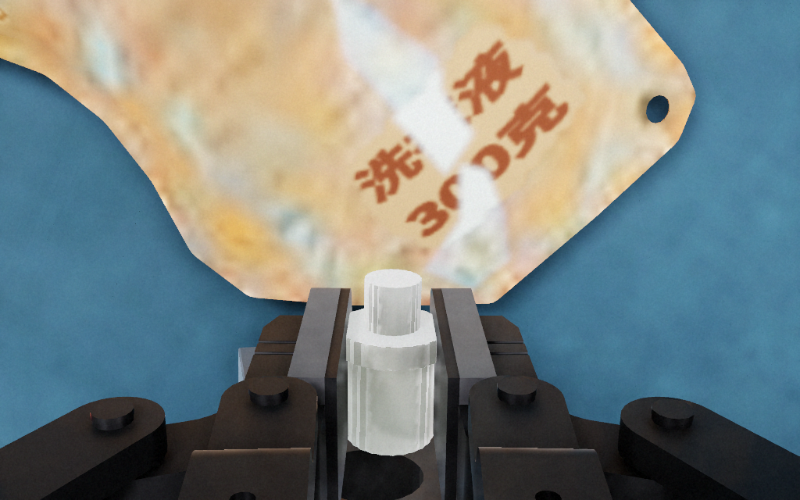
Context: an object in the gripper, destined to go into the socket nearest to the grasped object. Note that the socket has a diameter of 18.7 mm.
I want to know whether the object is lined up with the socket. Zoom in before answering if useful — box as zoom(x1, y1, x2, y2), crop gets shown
zoom(200, 140, 560, 500)
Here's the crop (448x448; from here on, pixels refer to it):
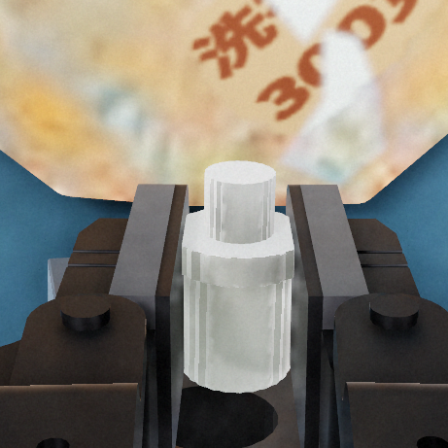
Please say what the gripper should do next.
Swing the object's rear end 2 deg to the far side, pivoting on its leading end. Shift the object 3 mm left and 5 mm to the far side. Then push it straight in.
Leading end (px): (235, 367)
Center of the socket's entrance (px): (211, 416)
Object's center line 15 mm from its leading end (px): (238, 265)
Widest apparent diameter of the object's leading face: 110 px
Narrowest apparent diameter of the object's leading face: 54 px
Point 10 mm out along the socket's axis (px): (213, 351)
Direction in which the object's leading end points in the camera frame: [-0.03, 0.95, 0.30]
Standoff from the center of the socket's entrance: 10 mm
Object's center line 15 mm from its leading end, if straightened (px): (239, 263)
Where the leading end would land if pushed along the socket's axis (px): (233, 435)
